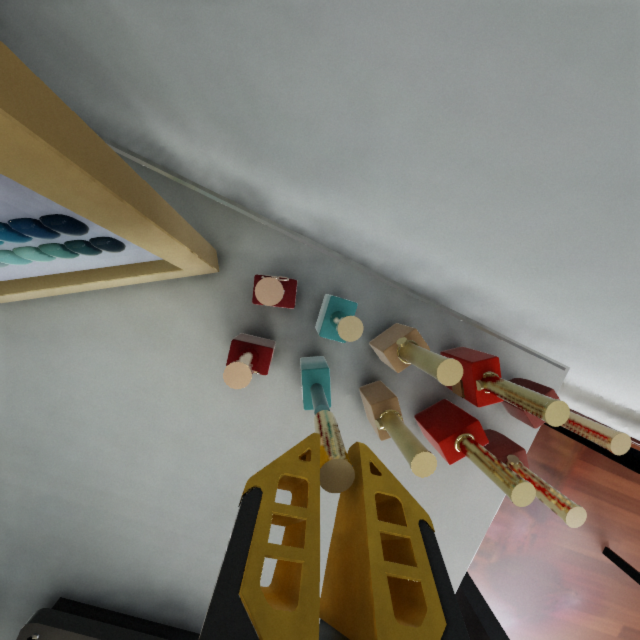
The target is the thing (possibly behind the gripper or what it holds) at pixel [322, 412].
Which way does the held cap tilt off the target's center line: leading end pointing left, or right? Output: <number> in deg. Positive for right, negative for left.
1

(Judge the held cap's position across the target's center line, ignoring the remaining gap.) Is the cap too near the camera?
No

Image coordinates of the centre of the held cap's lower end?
x=324, y=420

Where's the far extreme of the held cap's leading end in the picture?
x=327, y=430

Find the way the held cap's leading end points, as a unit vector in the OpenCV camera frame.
[-0.09, -0.12, 0.99]

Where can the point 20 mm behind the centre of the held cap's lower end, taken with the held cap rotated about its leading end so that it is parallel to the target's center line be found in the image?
x=329, y=440

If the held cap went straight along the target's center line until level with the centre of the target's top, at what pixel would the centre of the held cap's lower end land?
x=323, y=415

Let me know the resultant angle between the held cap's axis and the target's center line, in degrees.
1
